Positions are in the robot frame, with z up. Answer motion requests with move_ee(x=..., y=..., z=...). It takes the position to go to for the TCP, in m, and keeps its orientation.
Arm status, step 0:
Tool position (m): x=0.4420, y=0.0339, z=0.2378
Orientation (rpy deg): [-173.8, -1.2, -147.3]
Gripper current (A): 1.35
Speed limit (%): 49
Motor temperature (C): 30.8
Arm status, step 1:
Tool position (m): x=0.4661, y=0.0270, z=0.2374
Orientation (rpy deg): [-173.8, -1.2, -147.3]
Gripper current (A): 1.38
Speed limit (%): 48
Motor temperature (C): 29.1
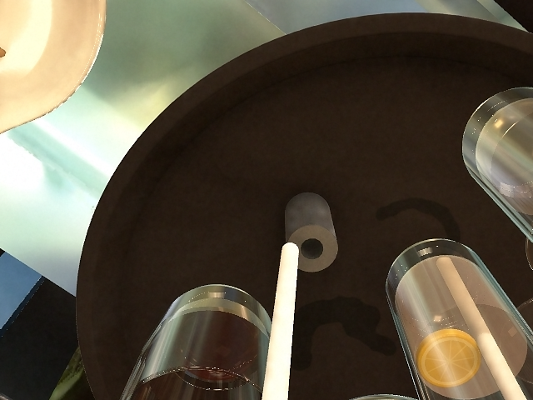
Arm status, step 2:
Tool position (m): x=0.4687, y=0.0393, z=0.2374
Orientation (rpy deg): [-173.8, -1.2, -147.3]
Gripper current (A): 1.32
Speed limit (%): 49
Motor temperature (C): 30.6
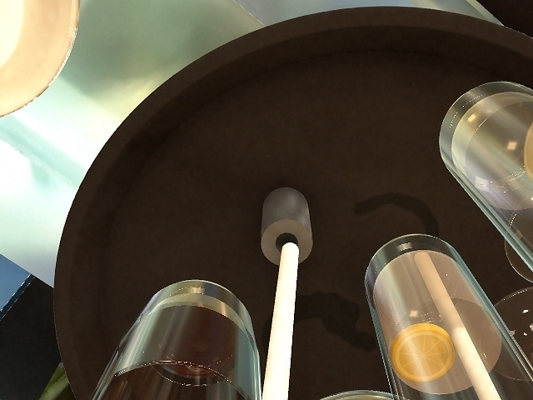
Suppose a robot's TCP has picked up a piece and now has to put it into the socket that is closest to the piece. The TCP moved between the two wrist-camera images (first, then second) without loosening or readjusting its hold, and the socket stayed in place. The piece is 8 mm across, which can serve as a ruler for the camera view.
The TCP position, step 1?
x=0.4661, y=0.0270, z=0.2374

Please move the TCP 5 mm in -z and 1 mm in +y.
move_ee(x=0.4687, y=0.0403, z=0.2324)

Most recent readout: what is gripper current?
1.32 A
